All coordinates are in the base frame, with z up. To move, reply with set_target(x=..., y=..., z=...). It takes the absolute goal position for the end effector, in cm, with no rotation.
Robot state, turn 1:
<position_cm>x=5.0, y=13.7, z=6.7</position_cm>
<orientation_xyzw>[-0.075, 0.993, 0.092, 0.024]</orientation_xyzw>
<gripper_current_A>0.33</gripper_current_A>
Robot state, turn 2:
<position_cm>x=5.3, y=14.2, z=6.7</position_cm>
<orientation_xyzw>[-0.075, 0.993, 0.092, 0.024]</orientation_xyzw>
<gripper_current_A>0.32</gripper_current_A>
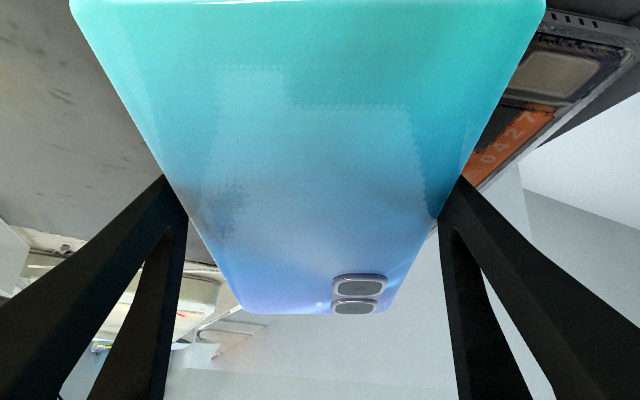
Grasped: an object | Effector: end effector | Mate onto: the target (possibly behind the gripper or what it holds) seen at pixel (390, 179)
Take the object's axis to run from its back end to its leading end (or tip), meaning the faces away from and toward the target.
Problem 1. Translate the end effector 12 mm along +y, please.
set_target(x=5.3, y=15.4, z=6.7)

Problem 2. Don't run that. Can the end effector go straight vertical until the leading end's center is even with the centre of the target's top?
set_target(x=5.3, y=14.2, z=4.4)
